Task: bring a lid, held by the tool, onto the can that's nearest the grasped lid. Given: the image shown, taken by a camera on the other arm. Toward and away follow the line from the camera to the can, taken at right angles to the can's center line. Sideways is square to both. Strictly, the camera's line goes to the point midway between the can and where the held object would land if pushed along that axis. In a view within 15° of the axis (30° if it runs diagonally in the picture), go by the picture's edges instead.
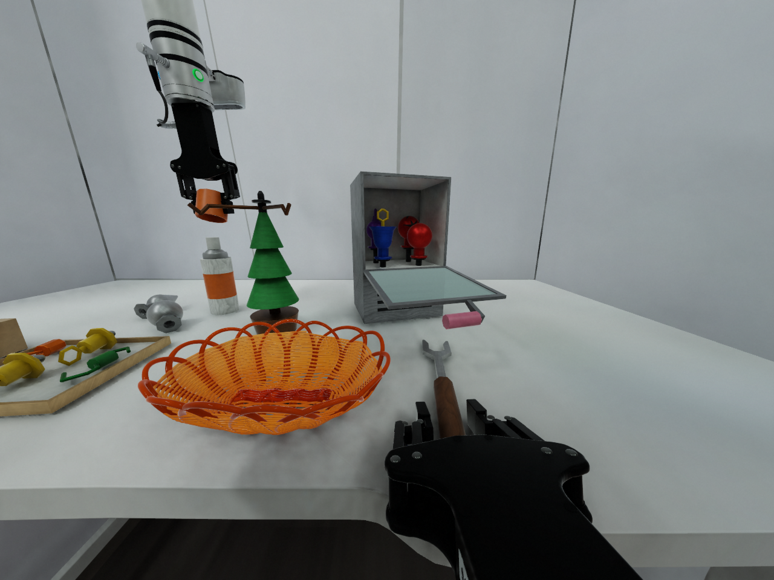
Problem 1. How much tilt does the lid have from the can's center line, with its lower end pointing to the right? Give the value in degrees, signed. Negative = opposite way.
-11
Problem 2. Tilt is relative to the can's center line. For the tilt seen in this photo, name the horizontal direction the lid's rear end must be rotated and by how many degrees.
Left, 11°
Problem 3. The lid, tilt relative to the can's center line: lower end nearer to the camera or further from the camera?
Nearer
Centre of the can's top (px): (212, 237)
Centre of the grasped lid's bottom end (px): (211, 218)
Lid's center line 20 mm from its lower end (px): (212, 206)
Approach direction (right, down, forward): [0.00, 0.97, 0.25]
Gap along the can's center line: 30.2 mm
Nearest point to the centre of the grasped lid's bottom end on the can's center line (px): (209, 218)
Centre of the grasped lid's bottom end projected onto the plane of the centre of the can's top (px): (215, 237)
